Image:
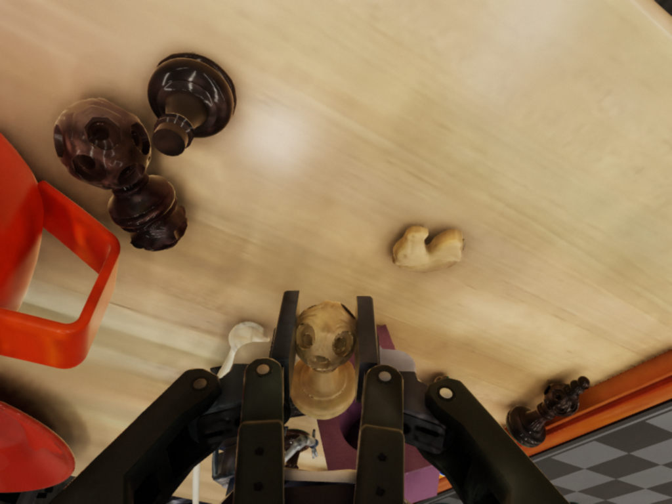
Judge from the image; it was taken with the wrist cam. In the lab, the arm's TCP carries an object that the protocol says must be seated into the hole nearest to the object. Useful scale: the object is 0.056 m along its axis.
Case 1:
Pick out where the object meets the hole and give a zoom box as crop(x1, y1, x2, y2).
crop(200, 244, 460, 504)
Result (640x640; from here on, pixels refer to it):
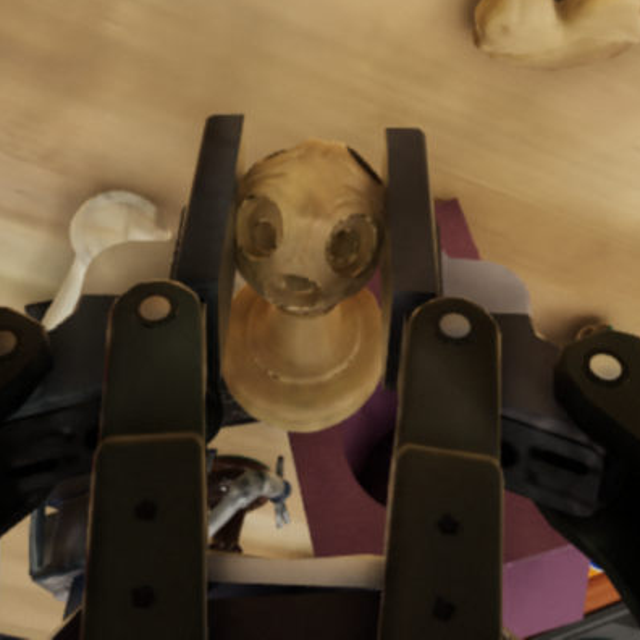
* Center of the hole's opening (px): (425, 431)
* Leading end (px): (303, 355)
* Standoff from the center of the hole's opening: 0.036 m
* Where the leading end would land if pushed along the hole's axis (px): (326, 439)
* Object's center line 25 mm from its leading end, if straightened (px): (284, 283)

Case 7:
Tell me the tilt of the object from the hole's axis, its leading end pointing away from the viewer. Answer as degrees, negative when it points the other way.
+2.6

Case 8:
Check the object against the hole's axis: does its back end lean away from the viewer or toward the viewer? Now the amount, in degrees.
2.6° toward

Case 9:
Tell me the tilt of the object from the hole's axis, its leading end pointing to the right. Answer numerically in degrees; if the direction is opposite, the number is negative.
-9.0

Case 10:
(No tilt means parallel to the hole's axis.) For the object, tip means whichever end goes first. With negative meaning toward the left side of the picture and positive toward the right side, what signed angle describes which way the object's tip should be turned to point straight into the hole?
+9.0°
